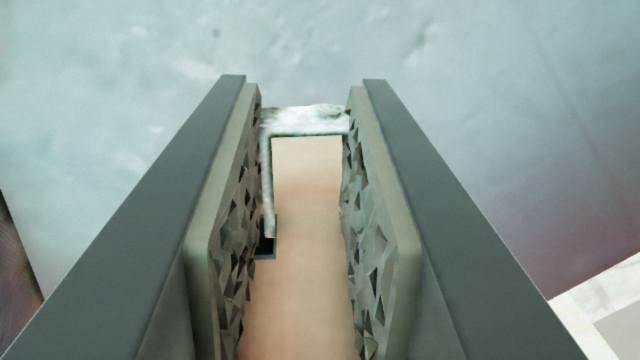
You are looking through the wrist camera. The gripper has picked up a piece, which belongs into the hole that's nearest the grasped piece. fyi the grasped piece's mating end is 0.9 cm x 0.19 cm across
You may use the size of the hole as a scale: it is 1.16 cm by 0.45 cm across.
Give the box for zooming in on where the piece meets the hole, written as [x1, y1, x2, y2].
[140, 40, 390, 290]
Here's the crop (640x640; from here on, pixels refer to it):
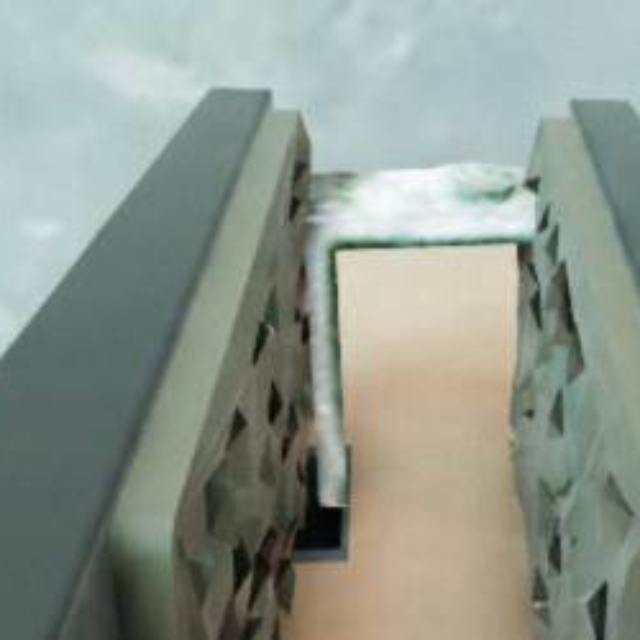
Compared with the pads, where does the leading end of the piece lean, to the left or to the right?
right
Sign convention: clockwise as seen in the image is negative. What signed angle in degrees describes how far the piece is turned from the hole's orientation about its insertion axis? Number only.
3
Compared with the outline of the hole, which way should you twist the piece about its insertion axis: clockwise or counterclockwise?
Twist it clockwise.
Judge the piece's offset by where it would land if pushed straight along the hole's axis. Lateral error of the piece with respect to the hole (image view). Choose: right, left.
Right
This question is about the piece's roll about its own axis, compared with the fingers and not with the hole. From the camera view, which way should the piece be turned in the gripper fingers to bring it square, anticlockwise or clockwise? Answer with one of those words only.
clockwise
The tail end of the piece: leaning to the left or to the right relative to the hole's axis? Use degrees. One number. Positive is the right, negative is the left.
0
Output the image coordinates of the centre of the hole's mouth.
x=311, y=500
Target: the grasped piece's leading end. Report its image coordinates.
x=332, y=482
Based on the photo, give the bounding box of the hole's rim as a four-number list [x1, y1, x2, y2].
[274, 454, 344, 551]
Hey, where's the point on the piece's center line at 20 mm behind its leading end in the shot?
x=319, y=226
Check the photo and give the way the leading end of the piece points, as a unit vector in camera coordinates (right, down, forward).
[-0.01, 0.88, 0.48]
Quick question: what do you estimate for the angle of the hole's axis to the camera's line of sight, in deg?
54°
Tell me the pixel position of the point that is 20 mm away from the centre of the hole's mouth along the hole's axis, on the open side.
x=296, y=249
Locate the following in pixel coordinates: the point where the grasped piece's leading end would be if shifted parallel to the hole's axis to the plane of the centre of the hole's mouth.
x=333, y=497
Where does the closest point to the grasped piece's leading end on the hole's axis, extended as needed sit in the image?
x=310, y=484
